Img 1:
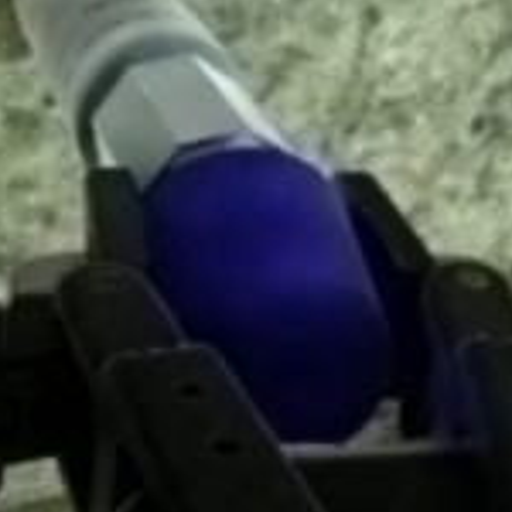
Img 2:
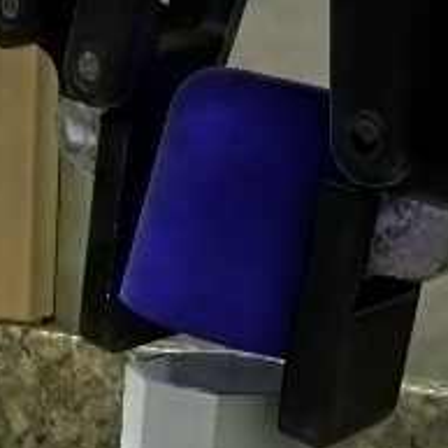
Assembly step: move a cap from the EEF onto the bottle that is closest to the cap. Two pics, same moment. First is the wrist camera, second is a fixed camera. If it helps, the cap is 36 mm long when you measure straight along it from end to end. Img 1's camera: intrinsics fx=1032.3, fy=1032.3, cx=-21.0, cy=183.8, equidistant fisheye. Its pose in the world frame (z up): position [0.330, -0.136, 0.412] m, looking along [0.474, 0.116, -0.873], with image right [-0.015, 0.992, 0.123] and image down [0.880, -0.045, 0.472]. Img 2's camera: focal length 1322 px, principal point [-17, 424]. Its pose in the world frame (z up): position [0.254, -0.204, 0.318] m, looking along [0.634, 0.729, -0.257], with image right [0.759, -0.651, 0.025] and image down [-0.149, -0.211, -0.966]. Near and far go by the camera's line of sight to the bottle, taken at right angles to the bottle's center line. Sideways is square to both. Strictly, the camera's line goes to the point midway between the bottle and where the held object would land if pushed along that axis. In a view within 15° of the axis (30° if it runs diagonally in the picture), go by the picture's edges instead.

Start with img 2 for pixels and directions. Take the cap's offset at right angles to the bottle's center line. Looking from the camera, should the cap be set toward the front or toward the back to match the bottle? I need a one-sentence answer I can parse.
It should be set toward the front.

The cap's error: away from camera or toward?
Away from the camera.

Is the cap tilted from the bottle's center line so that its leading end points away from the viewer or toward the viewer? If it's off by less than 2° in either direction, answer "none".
none

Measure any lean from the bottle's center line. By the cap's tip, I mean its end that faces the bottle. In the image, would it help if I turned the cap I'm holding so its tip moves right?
Yes

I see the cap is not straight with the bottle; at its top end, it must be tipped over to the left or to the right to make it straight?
It must be tipped to the left.

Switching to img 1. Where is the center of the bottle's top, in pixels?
[222, 212]

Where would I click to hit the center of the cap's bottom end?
[236, 243]

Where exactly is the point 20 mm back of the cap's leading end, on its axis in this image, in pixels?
[257, 328]

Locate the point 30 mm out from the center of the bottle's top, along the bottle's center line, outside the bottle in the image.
[288, 318]

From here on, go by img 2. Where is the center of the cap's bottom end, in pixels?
[234, 322]

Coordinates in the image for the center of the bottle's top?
[225, 371]

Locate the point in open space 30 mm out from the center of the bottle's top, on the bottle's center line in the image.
[240, 172]

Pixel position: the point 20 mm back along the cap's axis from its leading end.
[271, 194]

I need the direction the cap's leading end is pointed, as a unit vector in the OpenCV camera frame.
[-0.21, 0.93, 0.31]

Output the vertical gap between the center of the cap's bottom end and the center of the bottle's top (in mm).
7

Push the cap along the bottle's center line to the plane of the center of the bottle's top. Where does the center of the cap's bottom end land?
[230, 369]

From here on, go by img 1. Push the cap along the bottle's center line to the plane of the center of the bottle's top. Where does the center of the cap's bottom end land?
[222, 220]
